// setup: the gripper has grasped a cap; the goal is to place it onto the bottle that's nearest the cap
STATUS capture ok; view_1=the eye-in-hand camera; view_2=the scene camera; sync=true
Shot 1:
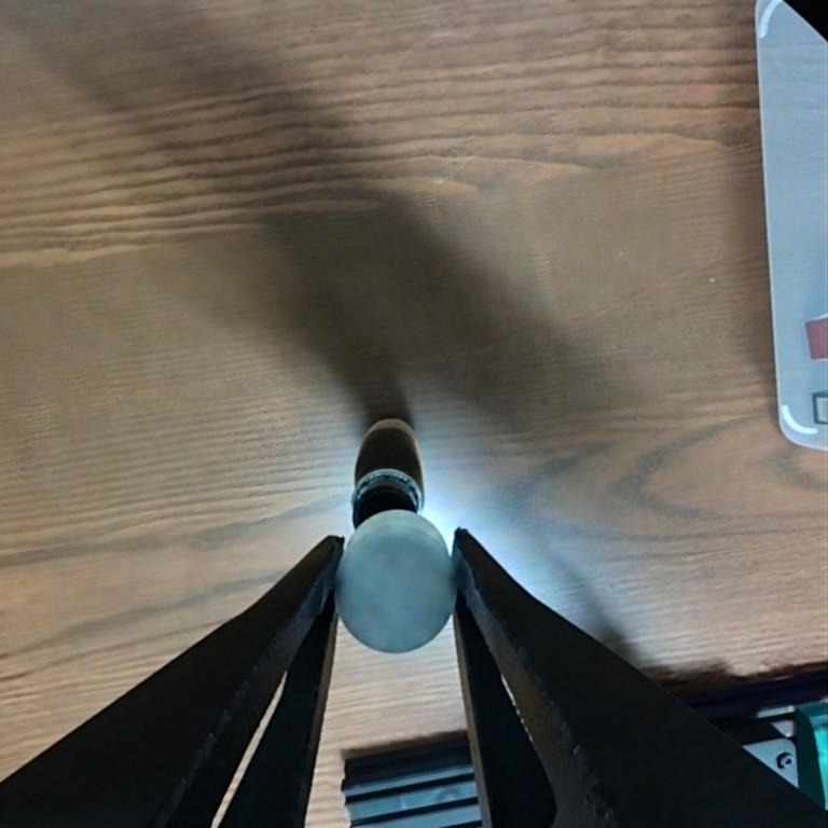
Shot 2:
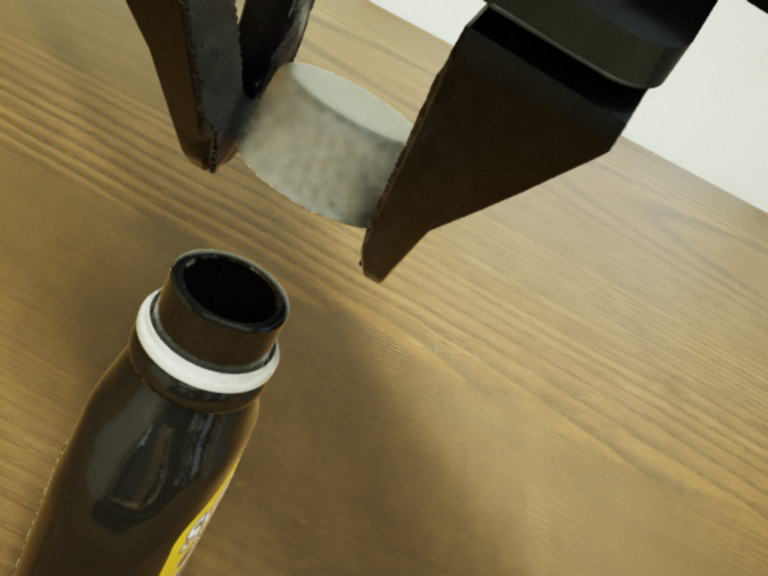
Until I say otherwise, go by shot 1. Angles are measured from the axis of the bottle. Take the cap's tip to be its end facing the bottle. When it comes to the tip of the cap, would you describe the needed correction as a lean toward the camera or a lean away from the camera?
Toward
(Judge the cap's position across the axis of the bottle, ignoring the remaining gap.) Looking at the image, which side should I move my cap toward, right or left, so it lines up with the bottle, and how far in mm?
Left, 5.3 mm
